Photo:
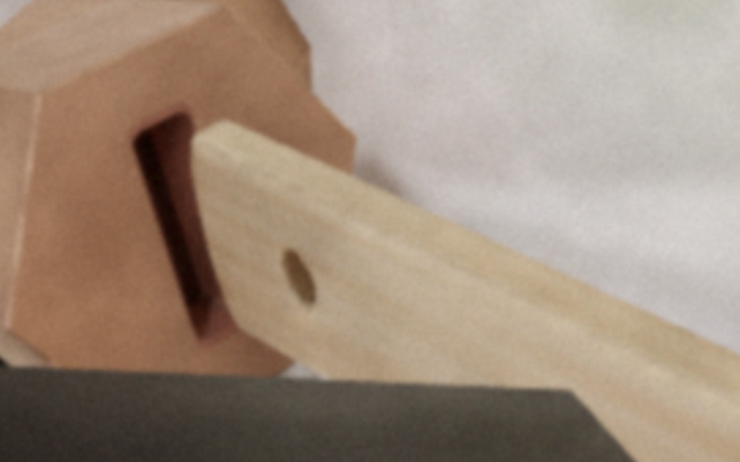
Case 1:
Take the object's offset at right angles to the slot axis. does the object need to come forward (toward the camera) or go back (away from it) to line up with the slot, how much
back, 6.4 mm
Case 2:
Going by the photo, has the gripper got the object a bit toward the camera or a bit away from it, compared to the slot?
A bit toward the camera, 6.4 mm.
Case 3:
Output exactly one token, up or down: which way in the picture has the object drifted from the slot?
up
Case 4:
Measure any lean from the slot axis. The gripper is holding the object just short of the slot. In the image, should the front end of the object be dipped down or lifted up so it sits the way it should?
down
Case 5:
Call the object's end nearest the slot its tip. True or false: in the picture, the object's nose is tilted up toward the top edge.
True
